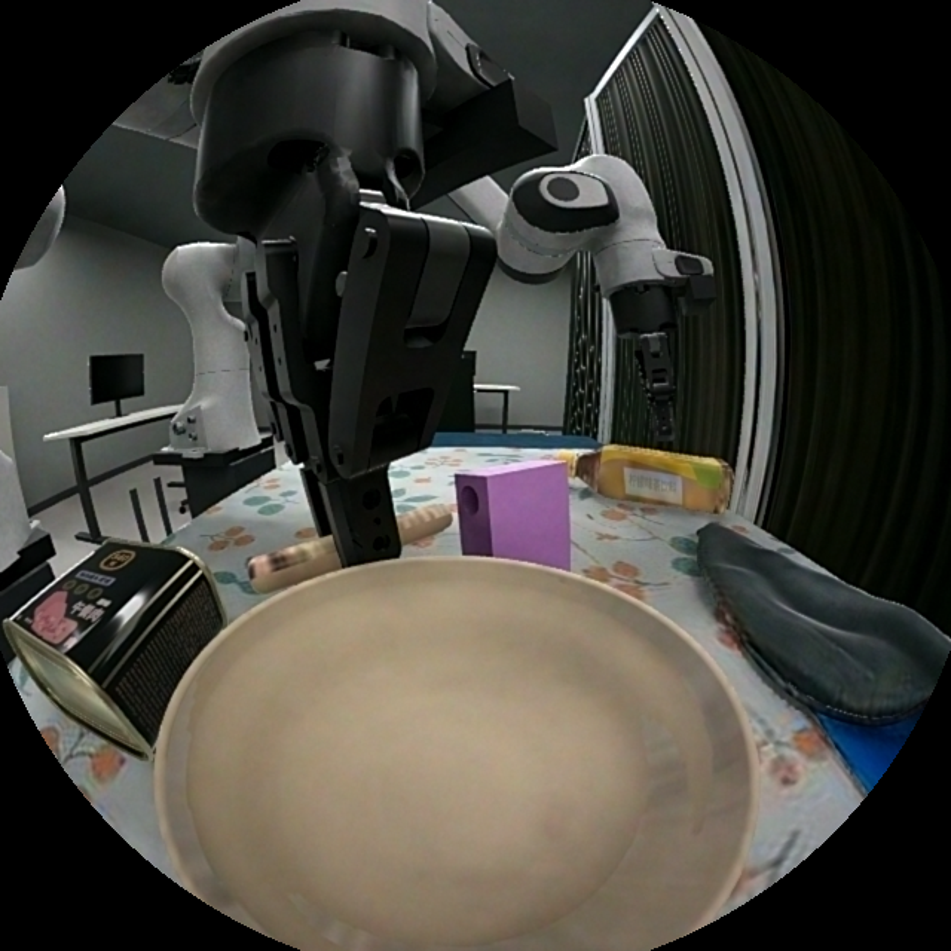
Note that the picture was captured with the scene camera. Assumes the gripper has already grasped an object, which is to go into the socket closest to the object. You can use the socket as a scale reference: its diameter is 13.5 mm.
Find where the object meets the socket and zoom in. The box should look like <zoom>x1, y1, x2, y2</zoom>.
<zoom>360, 430, 520, 590</zoom>
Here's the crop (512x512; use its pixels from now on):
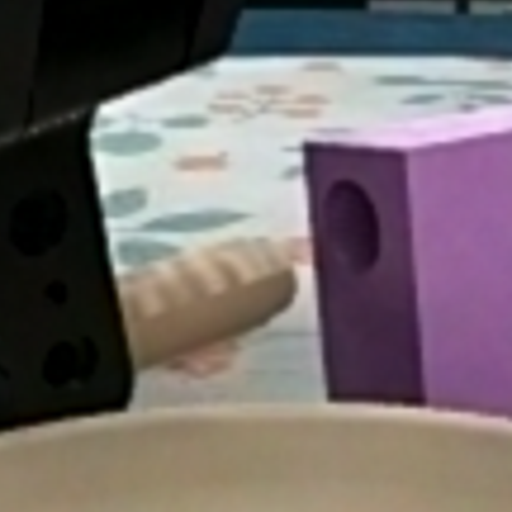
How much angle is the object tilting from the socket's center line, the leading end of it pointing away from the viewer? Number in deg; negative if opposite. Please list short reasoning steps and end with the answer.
If it were straight, the object would be seen about 61° from end-on
It's seen about 53° from end-on
Its rear end leans 61 - 53 = 8° toward the viewer, so its leading end points away from the viewer
Answer: 8
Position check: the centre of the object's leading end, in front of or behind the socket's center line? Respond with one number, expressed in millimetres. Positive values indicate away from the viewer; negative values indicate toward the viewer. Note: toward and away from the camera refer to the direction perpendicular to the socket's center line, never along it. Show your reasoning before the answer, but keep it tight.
Leading end at [275, 273], socket at [351, 227]
Gap along the axis ≈ 9.0 mm
Pushed straight in, it lands at [328, 260]
Its miss has a component of 29.3 px away from the viewer
Scale that way ≈ 3.84 px/mm
Offset = 29.3 / 3.84 = 7.6 mm
Answer: 7.6
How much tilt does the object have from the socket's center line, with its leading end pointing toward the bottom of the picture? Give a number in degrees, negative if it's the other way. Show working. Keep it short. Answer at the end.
Leading end at [275, 273]
20 mm back along its center line: [158, 313]
If it were straight, that would be at [144, 303]
The difference has a component of 12.3 px toward the bottom of the picture
At about 7.76 px/mm, that's 12.3 / 7.76 = 1.6 mm
Its rear end leans asin(1.6 / 20) = 5° that way, so its leading end points toward the top of the picture
Answer: -5
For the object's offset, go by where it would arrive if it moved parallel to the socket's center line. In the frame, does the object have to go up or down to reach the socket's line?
It has to go up in the frame.
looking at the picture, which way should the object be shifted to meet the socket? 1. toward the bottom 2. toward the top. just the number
2
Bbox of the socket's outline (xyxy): [323, 178, 380, 275]
